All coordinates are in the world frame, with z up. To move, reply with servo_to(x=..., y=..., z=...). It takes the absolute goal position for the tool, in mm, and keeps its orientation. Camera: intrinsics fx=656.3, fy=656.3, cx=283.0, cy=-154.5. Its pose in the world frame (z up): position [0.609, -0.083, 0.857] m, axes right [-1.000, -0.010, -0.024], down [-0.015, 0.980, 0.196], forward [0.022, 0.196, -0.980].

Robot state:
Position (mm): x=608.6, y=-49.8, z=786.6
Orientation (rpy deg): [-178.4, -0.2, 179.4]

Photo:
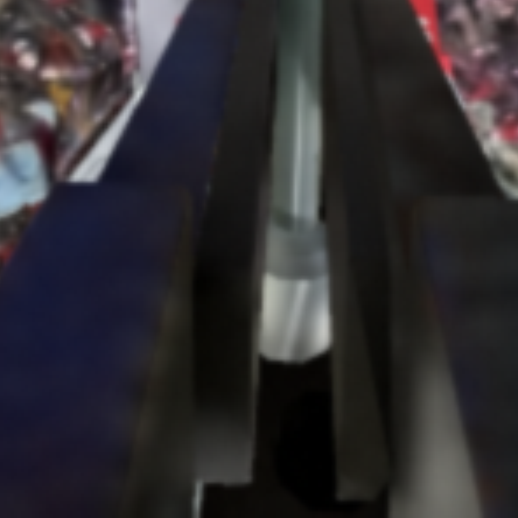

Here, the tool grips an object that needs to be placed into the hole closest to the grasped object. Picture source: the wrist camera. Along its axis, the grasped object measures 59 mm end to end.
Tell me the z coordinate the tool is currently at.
786.6 mm
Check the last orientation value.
[-178.4, -0.2, 179.4]
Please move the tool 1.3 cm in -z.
servo_to(x=608.6, y=-49.8, z=773.6)
